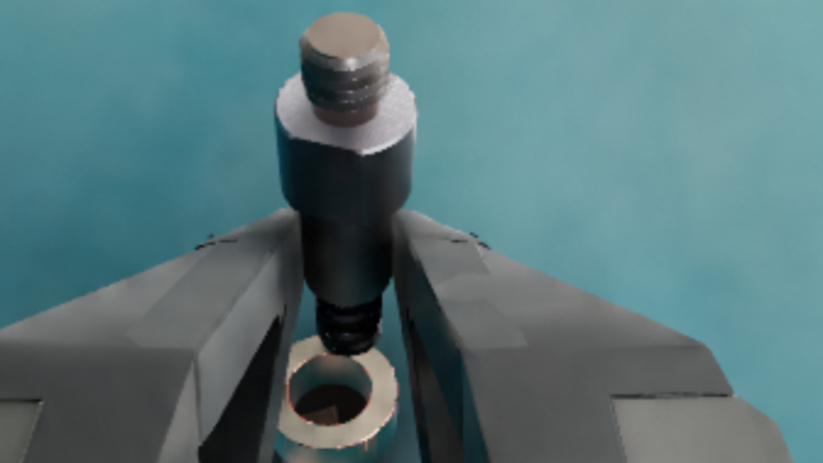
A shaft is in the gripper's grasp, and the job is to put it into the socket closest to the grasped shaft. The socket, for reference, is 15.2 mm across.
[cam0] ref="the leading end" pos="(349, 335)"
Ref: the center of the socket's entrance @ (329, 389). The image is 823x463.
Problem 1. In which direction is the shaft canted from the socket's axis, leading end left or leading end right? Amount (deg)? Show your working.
Leading end at (349, 335)
50 mm back along its center line: (346, 132)
If it were straight, that would be at (340, 129)
The difference has a component of 5.5 px right
At about 6.99 px/mm, that's 5.5 / 6.99 = 0.8 mm
Its top leans asin(0.8 / 50) = 1° that way, so its leading end points left
Answer: 1° left
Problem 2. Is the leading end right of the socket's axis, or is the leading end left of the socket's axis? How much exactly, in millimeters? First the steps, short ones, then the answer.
Leading end at (349, 335), socket at (329, 389)
Gap along the axis ≈ 5.5 mm
Pushed straight in, it lands at (350, 352)
Its miss has a component of 23.0 px right
Scale that way ≈ 5.38 px/mm
Offset = 23.0 / 5.38 = 4.3 mm
Answer: 4.3 mm right
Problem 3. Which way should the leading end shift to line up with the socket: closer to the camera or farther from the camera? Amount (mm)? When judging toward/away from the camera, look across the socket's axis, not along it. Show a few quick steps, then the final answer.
Leading end at (349, 335), socket at (329, 389)
Gap along the axis ≈ 5.5 mm
Pushed straight in, it lands at (350, 352)
Its miss has a component of 35.1 px farther from the camera
Scale that way ≈ 4.46 px/mm
Offset = 35.1 / 4.46 = 7.9 mm
Answer: 7.9 mm closer
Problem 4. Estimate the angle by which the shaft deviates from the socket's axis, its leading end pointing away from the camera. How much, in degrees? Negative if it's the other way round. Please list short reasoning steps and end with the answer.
If it were straight, the shaft would be seen about 36° from end-on
It's seen about 35° from end-on
Its top leans 36 - 35 = 1° closer to the camera, so its leading end points farther from the camera
Answer: +1
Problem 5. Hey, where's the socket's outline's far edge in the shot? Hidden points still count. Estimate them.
(327, 354)
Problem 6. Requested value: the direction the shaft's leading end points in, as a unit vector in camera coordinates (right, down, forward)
[-0.03, 0.62, 0.78]
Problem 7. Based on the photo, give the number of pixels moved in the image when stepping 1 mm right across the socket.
5.5
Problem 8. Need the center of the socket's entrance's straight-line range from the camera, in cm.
17.4 cm
